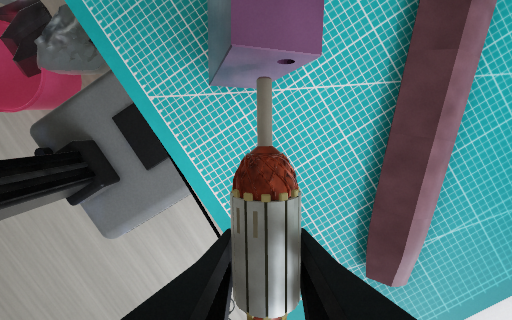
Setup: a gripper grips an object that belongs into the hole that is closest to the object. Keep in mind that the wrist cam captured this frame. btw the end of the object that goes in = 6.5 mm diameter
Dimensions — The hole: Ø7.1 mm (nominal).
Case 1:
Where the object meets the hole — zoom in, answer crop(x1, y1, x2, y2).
crop(200, 20, 330, 150)
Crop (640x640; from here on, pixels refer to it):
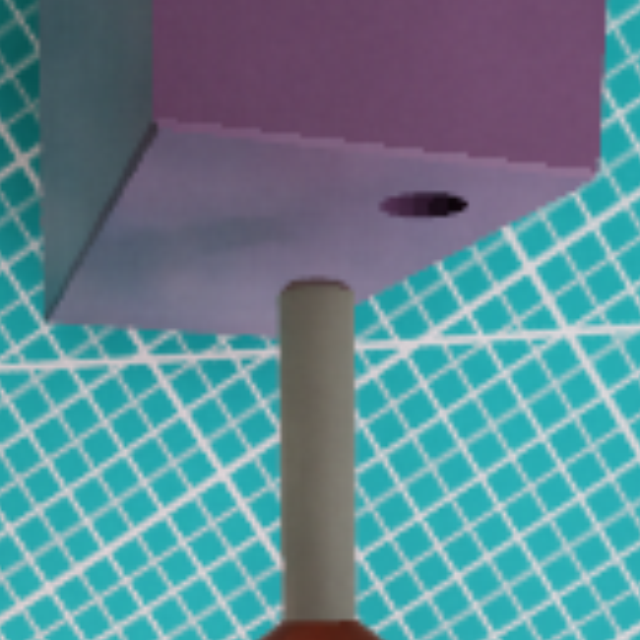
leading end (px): (316, 284)
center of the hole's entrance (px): (423, 205)
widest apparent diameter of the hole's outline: 88 px
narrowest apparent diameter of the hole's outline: 25 px
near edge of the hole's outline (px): (425, 192)
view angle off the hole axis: 75 degrees
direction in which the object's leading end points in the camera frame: [-0.02, -0.99, -0.12]
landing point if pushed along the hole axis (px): (317, 213)
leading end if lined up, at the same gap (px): (421, 278)
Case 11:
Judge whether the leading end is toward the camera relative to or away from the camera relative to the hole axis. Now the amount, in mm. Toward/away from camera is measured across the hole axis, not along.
away, 2.0 mm
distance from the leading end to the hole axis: 9.0 mm
